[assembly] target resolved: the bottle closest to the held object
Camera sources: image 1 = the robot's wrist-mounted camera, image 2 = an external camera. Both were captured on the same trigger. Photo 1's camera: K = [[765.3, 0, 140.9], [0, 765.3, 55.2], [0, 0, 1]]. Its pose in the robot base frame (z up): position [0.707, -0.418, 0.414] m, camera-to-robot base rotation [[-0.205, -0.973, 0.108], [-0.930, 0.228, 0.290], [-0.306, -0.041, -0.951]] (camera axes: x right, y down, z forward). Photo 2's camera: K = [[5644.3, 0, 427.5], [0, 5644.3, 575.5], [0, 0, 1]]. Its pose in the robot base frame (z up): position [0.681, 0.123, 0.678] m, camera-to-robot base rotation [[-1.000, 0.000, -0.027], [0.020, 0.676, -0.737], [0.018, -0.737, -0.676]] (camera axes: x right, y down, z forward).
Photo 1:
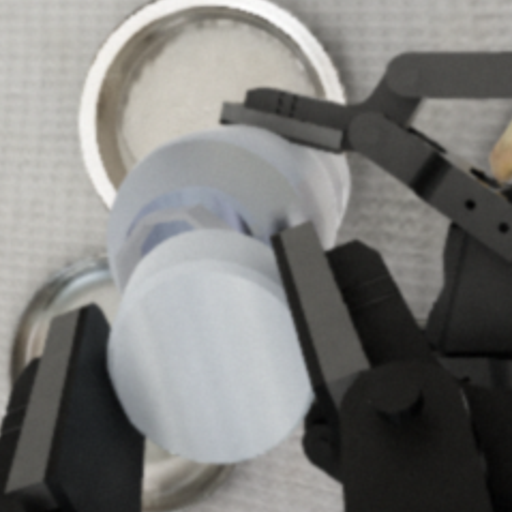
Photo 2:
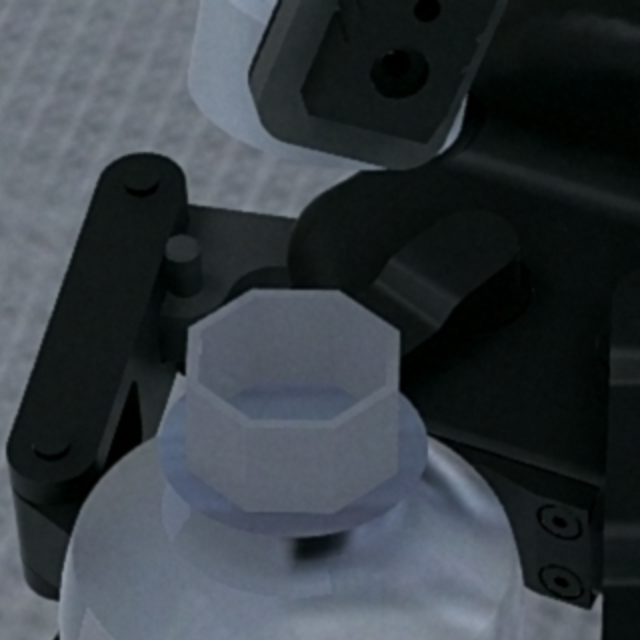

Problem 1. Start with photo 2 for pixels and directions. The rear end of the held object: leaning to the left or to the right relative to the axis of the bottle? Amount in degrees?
Right, 9°

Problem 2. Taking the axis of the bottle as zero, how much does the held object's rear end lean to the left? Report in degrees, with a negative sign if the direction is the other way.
-9

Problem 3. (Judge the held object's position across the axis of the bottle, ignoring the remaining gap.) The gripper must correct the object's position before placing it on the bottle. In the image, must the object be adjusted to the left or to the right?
To the left

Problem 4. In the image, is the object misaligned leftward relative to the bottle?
No

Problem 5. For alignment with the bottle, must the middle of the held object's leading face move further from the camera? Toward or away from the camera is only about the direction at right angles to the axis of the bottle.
No

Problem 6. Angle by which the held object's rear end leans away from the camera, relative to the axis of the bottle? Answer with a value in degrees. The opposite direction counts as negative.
9

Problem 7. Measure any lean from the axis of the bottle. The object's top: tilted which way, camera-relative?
Away from the camera.
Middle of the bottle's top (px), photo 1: (173, 274)
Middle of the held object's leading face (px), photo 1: (214, 320)
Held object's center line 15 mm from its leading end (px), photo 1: (211, 362)
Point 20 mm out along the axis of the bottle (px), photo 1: (143, 300)
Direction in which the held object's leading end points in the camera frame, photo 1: [0.13, -0.08, 0.99]
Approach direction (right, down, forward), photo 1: [0.31, 0.04, 0.95]
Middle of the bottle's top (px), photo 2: (293, 356)
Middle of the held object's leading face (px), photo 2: (324, 99)
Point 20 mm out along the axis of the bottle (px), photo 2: (293, 220)
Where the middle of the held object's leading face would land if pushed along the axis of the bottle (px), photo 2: (323, 279)
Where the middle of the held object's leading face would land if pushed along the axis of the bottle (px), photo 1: (242, 282)

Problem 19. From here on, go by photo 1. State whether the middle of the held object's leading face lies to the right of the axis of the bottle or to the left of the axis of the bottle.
Right
